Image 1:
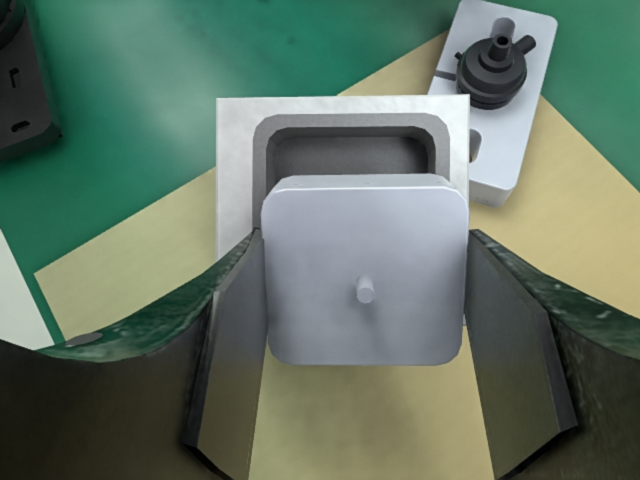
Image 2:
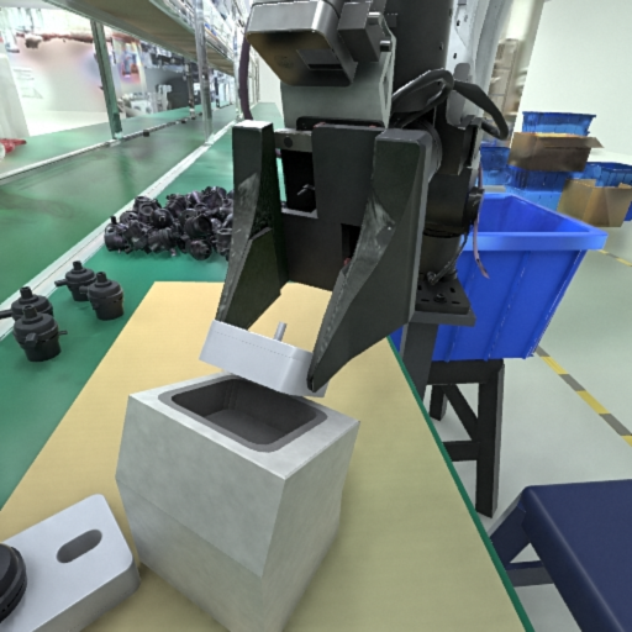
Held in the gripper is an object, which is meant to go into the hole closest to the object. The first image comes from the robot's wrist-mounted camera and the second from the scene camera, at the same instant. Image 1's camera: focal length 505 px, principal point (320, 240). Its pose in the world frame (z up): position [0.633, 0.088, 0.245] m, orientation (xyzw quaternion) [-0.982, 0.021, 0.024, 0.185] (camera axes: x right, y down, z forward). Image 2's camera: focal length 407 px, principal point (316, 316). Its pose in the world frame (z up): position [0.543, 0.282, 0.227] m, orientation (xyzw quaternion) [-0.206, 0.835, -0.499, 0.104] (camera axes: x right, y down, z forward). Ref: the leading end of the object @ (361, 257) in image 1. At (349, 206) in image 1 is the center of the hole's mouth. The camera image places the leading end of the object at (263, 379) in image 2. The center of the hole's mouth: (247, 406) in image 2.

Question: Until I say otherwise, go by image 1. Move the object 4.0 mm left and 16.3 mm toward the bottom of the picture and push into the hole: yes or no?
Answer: No. That move goes the wrong way. Swing the object's back end 15° toward the top of the picture, pivoting on its leading end. Shift the object 4.0 mm left and 16.3 mm toward the top of the picture. Then slide it straight in.

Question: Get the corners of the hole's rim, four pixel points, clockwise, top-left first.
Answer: (266, 127), (435, 125), (434, 288), (265, 285)

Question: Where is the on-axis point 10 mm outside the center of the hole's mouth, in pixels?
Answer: (348, 205)

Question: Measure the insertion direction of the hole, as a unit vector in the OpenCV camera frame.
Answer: [0.08, -0.01, 1.00]

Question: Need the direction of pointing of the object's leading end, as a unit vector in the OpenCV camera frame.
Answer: [0.05, -0.28, 0.96]

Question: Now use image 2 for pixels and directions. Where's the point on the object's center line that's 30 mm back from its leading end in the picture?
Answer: (282, 324)

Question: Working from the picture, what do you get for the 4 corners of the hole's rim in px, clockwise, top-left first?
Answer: (164, 397), (236, 377), (321, 414), (263, 448)

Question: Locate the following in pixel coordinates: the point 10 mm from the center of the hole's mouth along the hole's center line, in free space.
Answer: (251, 387)

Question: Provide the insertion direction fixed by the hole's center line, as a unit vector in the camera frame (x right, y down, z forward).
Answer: [-0.23, 0.96, 0.16]

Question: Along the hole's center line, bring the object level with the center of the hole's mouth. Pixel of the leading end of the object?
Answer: (260, 396)

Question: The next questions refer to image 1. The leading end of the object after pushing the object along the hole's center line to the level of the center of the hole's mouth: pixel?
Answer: (361, 256)

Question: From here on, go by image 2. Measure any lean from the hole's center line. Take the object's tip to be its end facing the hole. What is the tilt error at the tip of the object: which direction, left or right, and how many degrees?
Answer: Left, 7°

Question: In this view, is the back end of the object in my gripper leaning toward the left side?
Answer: No

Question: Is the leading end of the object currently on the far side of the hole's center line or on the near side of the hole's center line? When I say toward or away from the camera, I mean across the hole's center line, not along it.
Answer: far side
